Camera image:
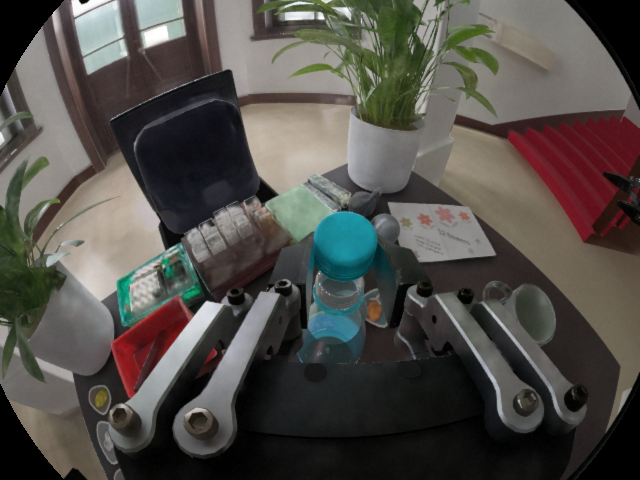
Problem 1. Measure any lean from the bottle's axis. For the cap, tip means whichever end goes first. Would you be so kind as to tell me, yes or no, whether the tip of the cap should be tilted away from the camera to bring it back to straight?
No
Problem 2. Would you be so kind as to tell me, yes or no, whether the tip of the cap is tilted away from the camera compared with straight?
Yes
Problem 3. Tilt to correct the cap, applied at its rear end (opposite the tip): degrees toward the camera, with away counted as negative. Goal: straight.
-9°
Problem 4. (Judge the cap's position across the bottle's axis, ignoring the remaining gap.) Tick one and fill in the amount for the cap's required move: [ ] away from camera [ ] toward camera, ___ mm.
Toward camera, 11.1 mm
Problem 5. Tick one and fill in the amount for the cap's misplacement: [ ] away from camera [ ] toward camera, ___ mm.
Away from camera, 11.1 mm
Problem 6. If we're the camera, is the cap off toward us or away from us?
away from us
